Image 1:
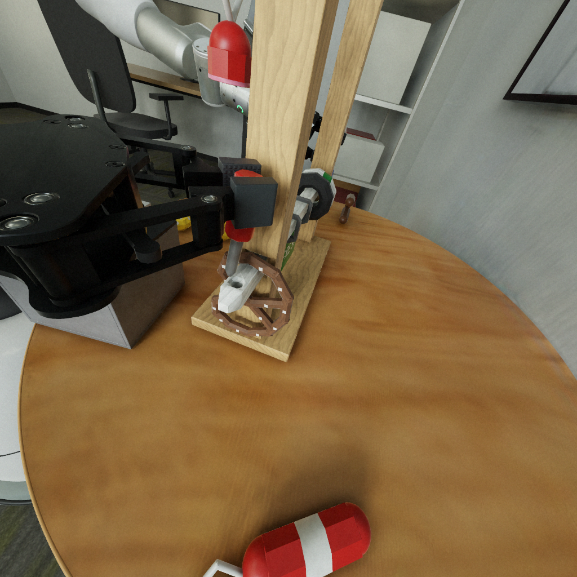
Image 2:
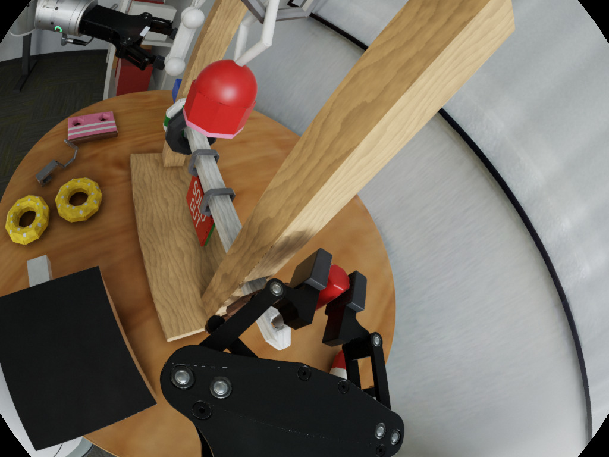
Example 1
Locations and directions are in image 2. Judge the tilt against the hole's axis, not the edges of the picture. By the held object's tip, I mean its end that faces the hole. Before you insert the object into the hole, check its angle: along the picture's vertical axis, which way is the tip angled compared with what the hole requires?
Down
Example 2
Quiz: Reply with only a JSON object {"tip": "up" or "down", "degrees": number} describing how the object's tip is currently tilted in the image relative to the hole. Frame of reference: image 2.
{"tip": "down", "degrees": 3}
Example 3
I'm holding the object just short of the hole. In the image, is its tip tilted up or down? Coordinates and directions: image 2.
Down
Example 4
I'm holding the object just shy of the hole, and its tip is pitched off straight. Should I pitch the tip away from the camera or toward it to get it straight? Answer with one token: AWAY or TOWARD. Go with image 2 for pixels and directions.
AWAY
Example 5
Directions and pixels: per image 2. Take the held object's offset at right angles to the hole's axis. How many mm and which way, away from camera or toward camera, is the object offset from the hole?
4.7 mm toward the camera.
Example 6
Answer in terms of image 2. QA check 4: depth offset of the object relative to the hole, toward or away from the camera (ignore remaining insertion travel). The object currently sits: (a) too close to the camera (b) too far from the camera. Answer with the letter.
a
